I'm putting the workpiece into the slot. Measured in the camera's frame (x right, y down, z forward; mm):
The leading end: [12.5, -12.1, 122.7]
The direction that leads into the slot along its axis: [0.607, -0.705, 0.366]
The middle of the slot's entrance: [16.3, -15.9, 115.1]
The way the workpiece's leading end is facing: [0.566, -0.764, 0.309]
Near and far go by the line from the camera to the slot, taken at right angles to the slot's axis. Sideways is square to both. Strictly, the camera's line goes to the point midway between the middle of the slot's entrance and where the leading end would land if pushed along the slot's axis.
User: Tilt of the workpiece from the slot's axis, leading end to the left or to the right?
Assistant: left

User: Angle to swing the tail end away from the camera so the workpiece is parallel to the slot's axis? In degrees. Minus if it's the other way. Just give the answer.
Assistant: -3

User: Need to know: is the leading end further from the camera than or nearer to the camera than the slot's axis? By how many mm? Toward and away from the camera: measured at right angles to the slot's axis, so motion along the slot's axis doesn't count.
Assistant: further, 9.1 mm
